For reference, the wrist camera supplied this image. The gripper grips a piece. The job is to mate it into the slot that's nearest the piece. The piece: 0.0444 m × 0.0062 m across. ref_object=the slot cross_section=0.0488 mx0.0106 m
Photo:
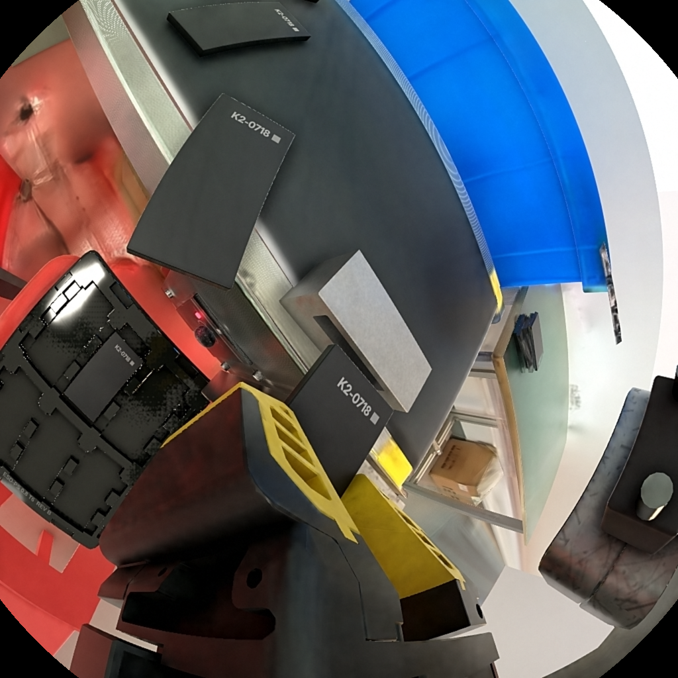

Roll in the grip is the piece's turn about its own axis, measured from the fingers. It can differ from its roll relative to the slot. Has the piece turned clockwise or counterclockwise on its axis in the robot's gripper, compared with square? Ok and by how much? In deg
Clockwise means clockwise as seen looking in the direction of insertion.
counterclockwise, 1°
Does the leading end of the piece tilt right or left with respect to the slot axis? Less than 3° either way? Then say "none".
none
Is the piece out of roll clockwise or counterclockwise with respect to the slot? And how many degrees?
counterclockwise, 6°
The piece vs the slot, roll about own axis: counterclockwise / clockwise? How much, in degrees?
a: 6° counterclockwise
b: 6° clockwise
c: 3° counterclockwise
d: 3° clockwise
a
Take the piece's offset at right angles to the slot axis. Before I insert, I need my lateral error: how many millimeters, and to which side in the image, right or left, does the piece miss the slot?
10.5 mm, right
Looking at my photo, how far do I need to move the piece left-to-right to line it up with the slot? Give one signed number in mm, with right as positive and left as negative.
-10.5 mm
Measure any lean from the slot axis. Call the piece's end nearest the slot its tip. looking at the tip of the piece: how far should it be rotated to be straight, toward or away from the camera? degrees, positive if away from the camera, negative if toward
-4°
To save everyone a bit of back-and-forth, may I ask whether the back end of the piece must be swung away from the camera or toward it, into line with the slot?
Away
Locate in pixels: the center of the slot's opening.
(350, 356)
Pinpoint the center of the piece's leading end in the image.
(363, 379)
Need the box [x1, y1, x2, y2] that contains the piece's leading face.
[328, 342, 395, 410]
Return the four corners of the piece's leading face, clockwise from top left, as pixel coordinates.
(328, 344), (336, 342), (395, 410), (385, 409)
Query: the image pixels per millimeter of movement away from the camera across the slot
0.9
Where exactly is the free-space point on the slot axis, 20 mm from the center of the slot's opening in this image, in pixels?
(325, 391)
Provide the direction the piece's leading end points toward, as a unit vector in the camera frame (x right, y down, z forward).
[0.53, -0.69, 0.49]
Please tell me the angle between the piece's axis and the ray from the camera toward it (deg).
64°
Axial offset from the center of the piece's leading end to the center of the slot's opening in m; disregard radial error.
0.0055 m
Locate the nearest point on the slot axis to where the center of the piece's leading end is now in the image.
(344, 365)
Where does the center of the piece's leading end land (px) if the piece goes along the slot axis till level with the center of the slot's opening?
(370, 369)
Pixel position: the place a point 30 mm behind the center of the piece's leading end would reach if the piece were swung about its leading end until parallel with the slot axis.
(324, 435)
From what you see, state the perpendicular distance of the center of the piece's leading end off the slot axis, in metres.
0.0105 m
